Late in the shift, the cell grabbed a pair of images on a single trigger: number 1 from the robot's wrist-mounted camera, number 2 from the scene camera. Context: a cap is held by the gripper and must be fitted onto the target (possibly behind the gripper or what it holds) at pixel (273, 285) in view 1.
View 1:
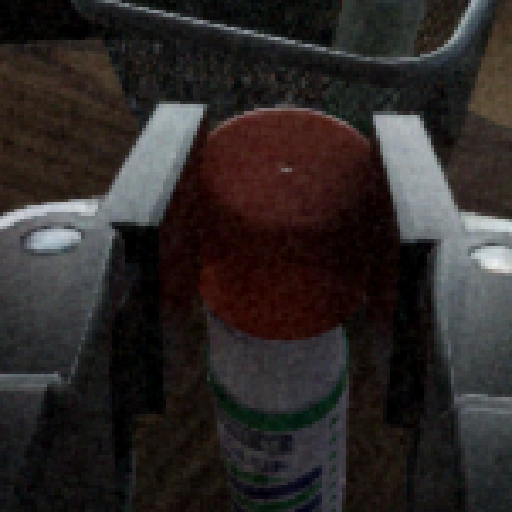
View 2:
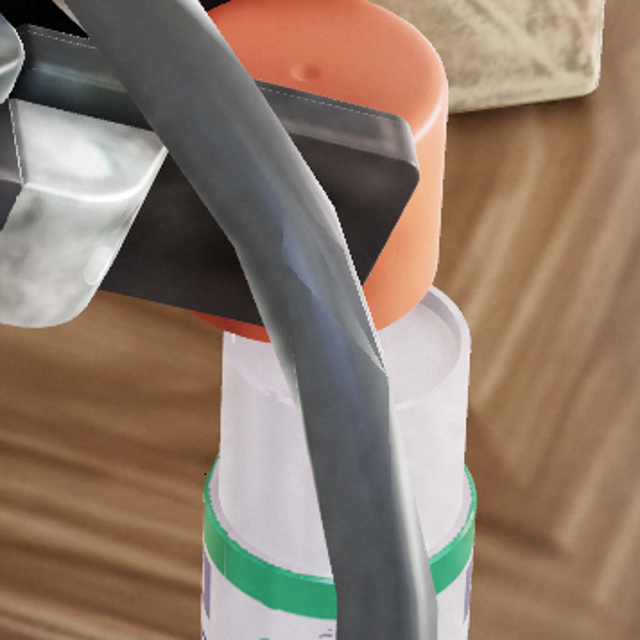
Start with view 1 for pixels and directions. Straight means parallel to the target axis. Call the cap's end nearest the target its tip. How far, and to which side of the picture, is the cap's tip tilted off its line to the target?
3° to the left
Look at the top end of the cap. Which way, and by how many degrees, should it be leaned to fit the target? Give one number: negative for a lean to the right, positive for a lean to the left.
+3°
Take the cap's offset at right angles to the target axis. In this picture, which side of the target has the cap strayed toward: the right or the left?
It has strayed toward the right.
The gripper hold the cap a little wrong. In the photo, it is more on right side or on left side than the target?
Right side
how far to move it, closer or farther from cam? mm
farther, 5.7 mm
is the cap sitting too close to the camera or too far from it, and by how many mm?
too close to the camera, 5.7 mm
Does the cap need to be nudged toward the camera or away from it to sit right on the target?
Away from it
